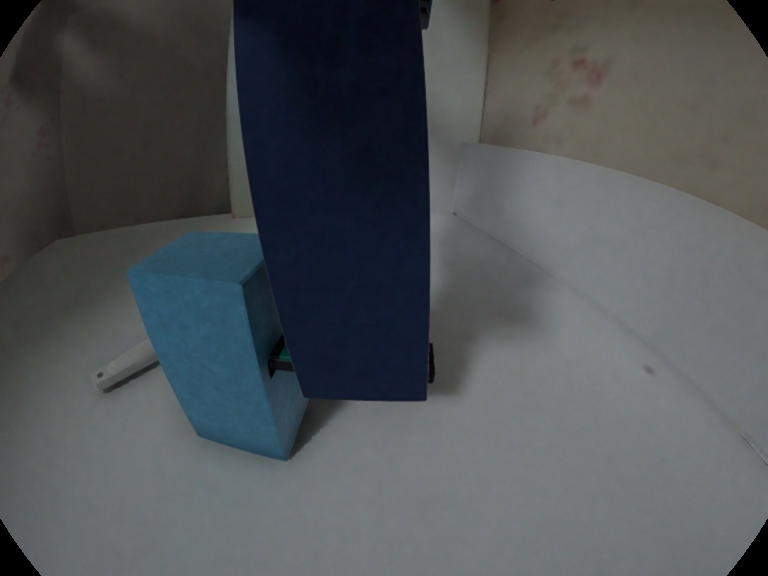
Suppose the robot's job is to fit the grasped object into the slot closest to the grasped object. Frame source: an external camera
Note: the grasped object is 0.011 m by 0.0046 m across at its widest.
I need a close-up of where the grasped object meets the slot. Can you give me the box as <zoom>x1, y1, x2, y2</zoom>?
<zoom>220, 290, 320, 390</zoom>
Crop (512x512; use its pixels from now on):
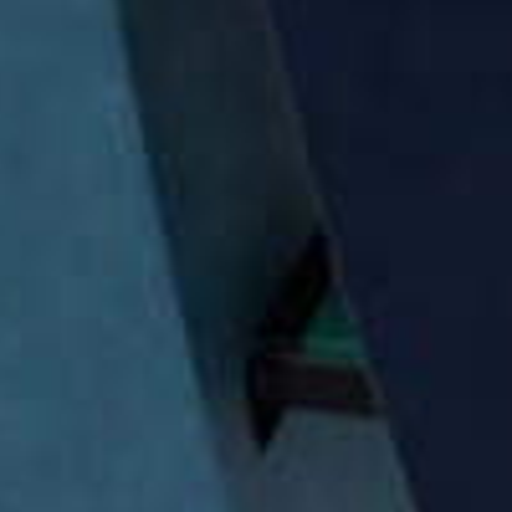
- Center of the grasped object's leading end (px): [291, 305]
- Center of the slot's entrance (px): [294, 336]
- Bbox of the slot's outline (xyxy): [243, 231, 339, 454]
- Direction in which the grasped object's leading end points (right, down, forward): [-1.00, -0.06, 0.06]

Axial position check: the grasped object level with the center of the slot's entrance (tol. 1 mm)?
Yes
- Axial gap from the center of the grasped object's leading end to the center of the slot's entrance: 0 mm
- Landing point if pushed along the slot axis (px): [286, 304]

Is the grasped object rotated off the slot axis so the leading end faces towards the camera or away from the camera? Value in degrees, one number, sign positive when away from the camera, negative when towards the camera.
1

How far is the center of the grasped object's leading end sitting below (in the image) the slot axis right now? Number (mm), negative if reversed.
-2
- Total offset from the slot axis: 2 mm
